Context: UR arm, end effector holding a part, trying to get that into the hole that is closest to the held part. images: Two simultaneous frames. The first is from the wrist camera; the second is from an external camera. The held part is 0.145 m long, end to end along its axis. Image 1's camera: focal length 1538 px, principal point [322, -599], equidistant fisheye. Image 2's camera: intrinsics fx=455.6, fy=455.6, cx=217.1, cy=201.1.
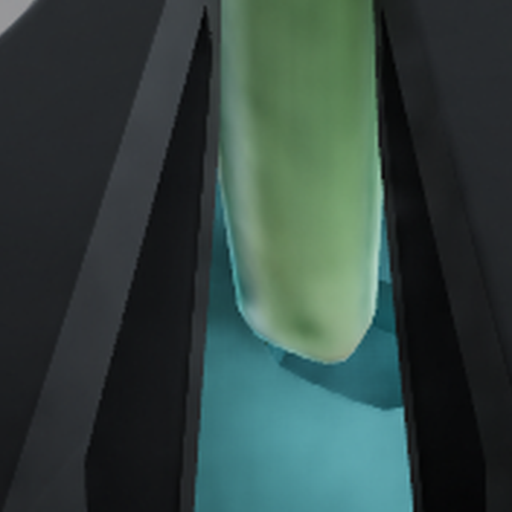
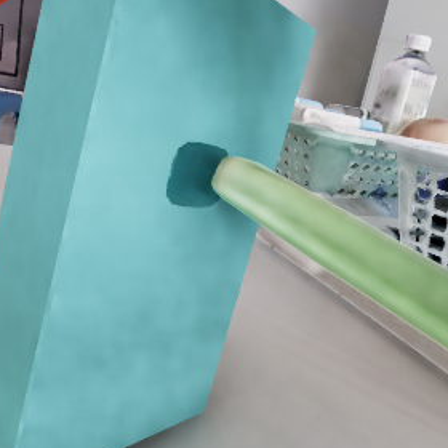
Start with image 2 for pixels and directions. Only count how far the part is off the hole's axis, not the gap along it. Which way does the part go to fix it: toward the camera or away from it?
Toward the camera, 5 mm.
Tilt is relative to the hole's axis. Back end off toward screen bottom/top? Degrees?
Toward screen bottom, 10°
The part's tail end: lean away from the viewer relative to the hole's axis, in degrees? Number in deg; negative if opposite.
7
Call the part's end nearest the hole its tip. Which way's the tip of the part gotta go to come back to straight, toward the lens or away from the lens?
Away
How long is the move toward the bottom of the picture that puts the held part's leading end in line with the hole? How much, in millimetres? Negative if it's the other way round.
3
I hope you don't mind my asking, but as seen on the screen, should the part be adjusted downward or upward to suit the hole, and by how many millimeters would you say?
Downward, 3 mm
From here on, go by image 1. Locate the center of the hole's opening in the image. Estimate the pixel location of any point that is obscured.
[358, 336]
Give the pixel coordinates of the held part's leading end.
[308, 327]
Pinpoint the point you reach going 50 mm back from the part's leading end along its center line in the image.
[295, 38]
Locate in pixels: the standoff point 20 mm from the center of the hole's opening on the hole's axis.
[359, 277]
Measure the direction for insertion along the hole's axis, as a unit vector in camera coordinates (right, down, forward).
[0.02, 0.80, 0.60]
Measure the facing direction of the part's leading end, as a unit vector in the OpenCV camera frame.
[0.01, 0.91, 0.41]
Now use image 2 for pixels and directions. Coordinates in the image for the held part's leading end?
[227, 171]
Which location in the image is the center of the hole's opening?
[200, 176]
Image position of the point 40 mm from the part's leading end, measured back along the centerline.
[384, 268]
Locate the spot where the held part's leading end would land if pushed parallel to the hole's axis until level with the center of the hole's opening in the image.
[216, 168]
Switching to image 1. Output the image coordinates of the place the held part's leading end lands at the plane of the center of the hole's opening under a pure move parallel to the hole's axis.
[308, 336]
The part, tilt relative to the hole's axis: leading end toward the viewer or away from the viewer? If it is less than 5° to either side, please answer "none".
Toward
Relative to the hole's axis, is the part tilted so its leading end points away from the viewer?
No
